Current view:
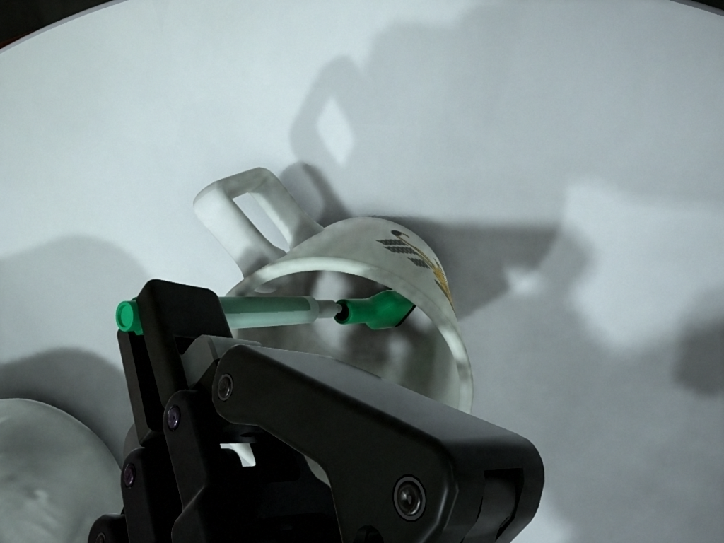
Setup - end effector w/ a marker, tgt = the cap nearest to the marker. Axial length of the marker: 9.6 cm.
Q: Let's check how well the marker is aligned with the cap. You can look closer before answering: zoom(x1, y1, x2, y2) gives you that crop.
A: zoom(300, 280, 400, 380)
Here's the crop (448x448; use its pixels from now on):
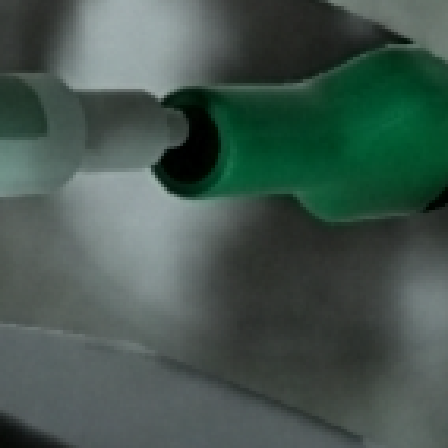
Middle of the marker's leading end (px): (194, 127)
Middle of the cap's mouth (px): (187, 143)
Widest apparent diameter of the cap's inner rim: 80 px
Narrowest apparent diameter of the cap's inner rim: 63 px
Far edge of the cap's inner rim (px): (155, 145)
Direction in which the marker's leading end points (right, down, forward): [0.57, 0.03, 0.82]
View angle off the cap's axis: 37°
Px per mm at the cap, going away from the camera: 8.9
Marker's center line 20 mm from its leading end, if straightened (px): (50, 134)
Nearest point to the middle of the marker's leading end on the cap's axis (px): (182, 143)
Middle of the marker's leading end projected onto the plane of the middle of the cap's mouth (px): (199, 127)
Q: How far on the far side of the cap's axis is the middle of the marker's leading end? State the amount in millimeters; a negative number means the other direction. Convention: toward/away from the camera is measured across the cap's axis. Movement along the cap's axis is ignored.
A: -1.5
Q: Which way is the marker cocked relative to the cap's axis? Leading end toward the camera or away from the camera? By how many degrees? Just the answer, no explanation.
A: 0°
